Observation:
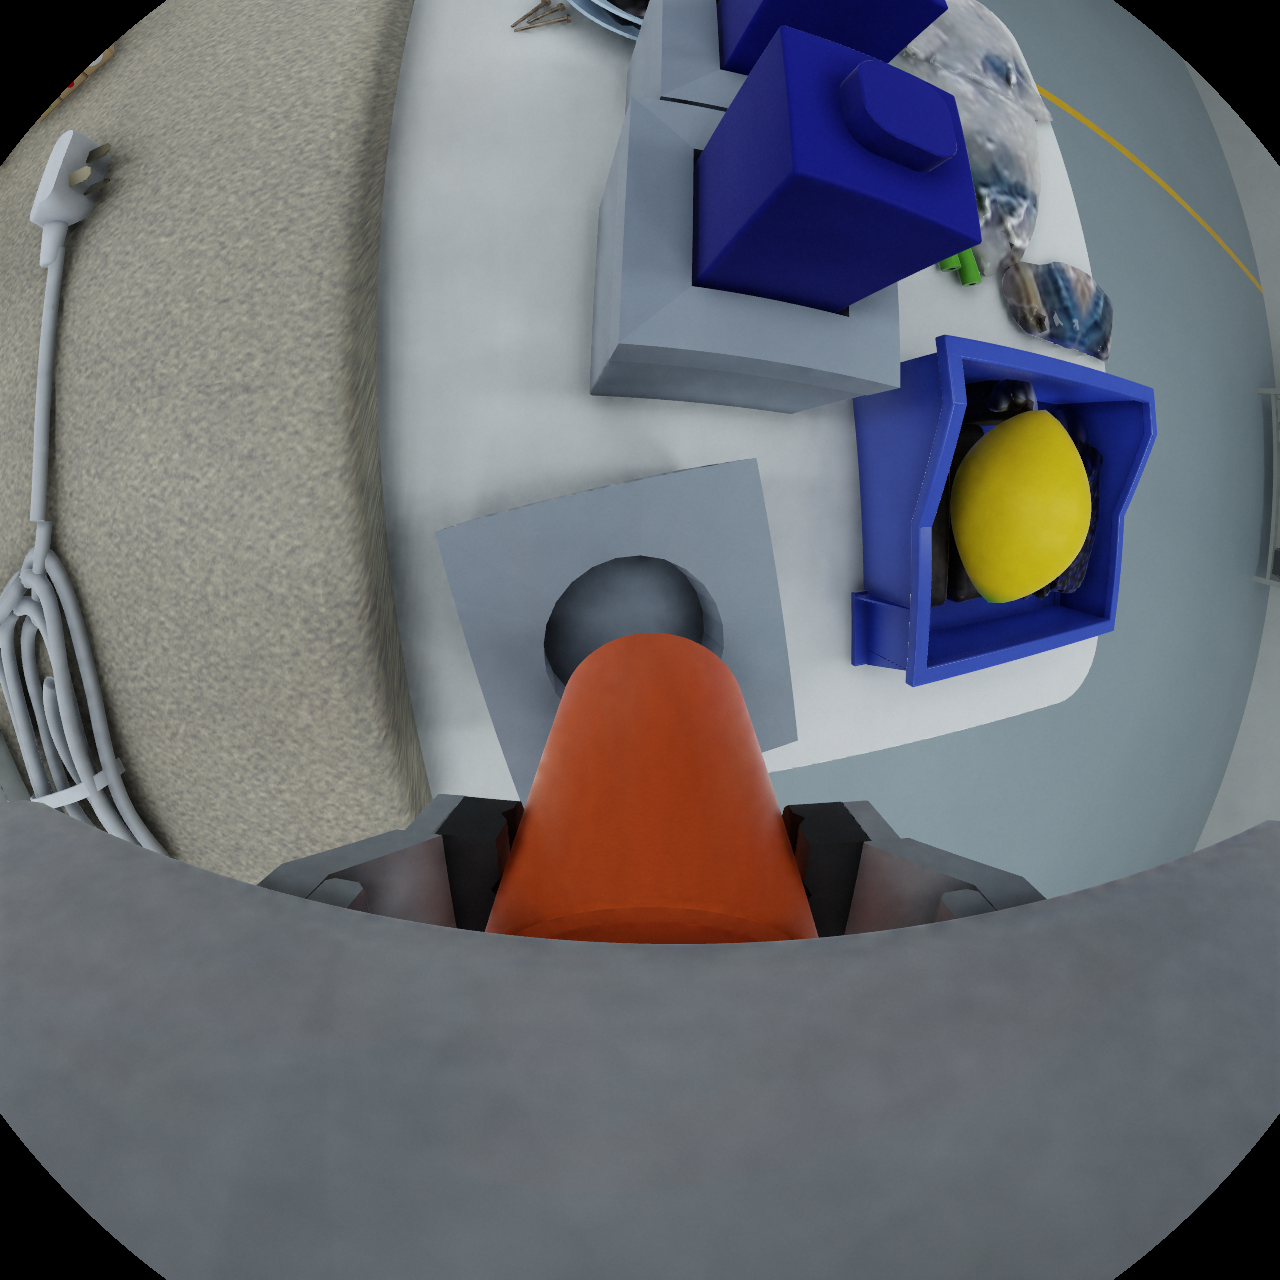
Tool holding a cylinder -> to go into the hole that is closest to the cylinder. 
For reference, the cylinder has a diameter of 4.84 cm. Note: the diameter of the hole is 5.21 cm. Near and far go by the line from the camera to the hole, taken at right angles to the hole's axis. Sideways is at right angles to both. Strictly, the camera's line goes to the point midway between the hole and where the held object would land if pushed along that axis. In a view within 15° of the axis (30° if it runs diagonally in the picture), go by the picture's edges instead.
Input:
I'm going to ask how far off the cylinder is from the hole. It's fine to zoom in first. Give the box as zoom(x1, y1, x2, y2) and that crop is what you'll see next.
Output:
zoom(390, 420, 1000, 1030)
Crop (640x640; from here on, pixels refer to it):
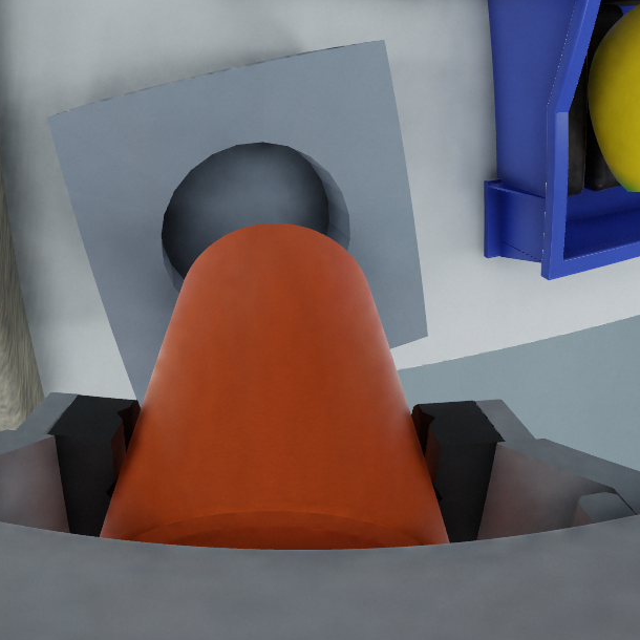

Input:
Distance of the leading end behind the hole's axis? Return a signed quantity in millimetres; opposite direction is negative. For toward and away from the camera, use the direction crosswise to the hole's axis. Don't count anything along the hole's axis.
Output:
+13.0

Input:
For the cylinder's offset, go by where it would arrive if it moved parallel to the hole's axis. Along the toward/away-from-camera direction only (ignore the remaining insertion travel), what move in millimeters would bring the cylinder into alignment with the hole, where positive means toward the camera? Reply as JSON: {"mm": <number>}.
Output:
{"mm": 13.0}

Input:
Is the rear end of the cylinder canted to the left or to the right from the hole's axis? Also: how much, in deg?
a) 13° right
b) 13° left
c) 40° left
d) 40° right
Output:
b

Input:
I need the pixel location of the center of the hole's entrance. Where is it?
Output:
(258, 239)

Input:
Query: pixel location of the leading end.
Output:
(275, 313)

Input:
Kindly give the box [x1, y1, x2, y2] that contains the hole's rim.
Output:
[161, 142, 350, 327]

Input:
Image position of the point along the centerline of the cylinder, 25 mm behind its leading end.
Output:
(275, 369)

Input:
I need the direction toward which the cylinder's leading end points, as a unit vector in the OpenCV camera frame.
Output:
[0.02, -0.34, 0.94]

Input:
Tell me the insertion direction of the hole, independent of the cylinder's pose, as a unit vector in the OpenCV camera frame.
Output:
[-0.19, -0.25, 0.95]

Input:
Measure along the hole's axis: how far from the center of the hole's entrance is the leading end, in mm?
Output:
18.2 mm

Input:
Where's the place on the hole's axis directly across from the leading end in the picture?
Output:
(272, 259)

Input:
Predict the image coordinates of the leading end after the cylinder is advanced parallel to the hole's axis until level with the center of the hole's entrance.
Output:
(261, 288)

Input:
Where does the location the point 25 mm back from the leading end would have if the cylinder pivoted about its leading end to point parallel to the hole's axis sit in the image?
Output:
(300, 359)

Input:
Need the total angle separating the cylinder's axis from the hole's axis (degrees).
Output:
13°
